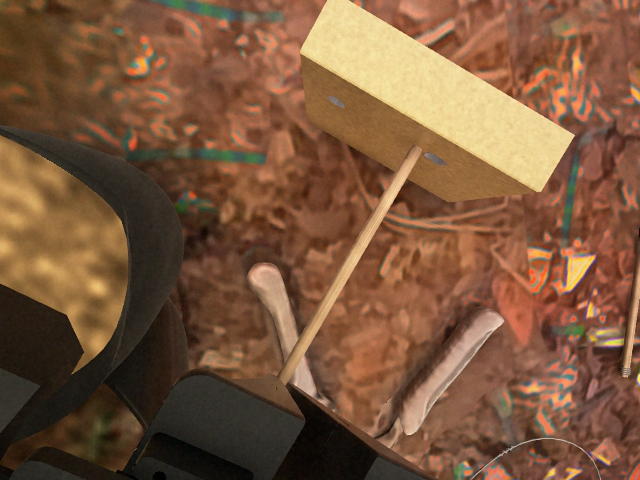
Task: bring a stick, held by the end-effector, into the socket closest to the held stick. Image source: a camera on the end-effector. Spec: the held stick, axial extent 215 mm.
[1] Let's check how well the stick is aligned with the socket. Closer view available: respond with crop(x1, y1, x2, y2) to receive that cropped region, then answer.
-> crop(370, 100, 470, 200)
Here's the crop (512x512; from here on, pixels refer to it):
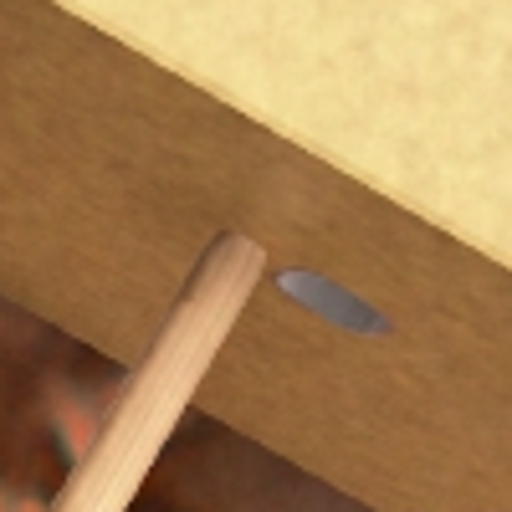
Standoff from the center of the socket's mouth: 0.9 mm
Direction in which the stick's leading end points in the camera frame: [0.50, -0.86, 0.01]
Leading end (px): (241, 244)
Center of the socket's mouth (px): (332, 302)
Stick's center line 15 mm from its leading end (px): (150, 400)

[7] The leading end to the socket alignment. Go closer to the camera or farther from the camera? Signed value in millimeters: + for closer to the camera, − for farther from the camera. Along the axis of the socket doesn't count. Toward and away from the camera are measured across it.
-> -5.8
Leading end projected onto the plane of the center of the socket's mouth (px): (247, 234)

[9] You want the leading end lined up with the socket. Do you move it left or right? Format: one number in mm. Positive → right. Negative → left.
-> +8.9

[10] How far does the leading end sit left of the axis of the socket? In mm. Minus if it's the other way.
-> +8.9
